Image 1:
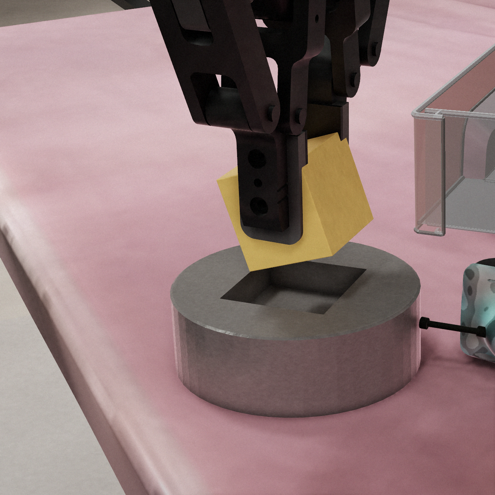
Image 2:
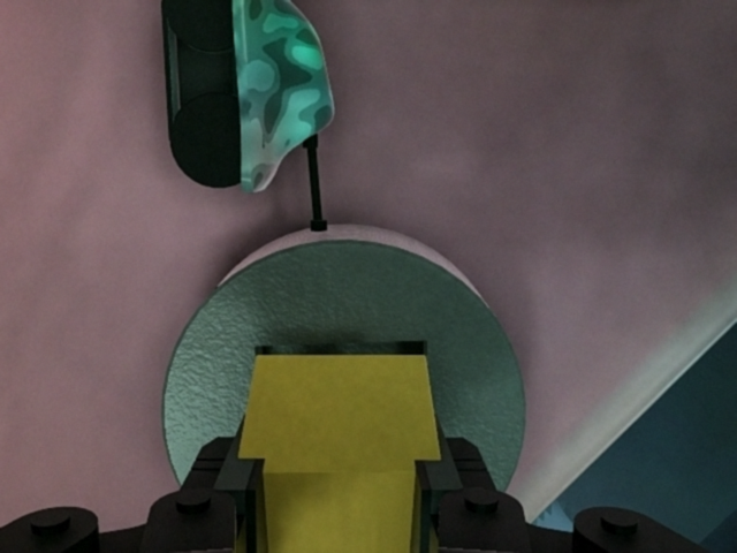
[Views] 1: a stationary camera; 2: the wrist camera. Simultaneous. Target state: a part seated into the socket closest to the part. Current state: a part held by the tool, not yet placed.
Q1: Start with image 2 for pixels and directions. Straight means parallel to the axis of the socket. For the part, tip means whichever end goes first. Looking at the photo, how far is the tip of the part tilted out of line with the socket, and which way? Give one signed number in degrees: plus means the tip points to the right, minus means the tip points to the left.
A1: -1.8°

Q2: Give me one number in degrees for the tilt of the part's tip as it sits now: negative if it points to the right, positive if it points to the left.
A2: +1.8°

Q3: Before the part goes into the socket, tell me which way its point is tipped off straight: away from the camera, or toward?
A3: Toward

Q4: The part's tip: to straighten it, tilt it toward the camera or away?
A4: Away, by 18.6°.

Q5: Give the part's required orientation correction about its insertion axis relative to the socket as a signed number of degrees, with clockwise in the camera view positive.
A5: -2.3°

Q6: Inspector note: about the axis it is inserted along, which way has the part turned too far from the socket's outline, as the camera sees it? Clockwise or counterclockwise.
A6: clockwise

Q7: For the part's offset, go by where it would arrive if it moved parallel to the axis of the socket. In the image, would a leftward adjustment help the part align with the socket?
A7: No

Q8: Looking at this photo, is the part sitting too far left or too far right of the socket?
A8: It's sitting too far left.

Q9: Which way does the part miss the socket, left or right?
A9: left

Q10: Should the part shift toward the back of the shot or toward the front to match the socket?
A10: Toward the back

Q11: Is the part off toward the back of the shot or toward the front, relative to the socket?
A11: Toward the front

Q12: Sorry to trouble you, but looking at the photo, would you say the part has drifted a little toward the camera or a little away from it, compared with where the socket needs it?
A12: toward
